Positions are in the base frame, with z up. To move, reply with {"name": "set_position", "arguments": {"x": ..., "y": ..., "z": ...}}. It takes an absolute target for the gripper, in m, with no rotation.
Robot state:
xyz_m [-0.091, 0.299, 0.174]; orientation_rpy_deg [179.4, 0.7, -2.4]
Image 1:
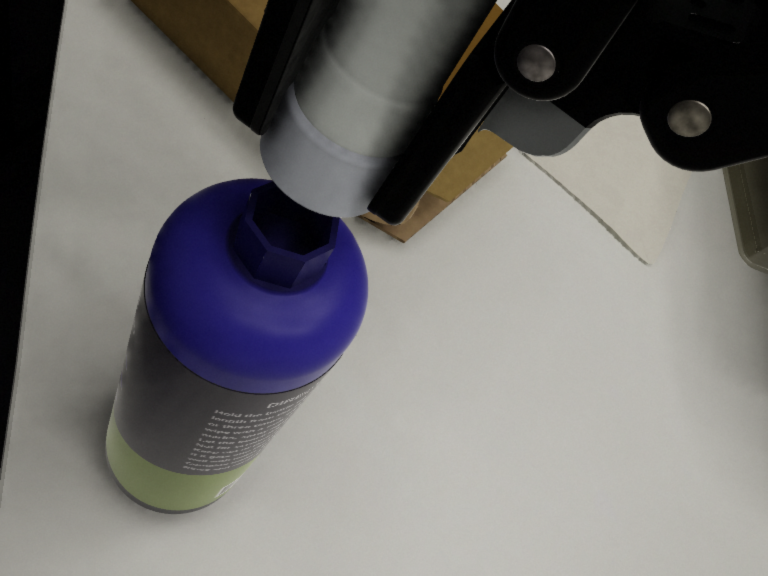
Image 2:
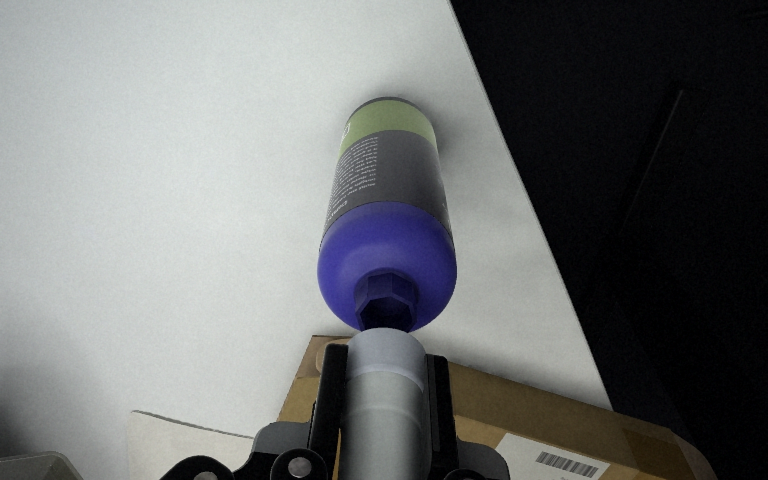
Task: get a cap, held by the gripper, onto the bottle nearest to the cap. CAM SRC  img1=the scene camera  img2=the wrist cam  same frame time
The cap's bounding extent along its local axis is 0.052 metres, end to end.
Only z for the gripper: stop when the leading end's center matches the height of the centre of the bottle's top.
{"name": "set_position", "arguments": {"x": -0.091, "y": 0.299, "z": 0.159}}
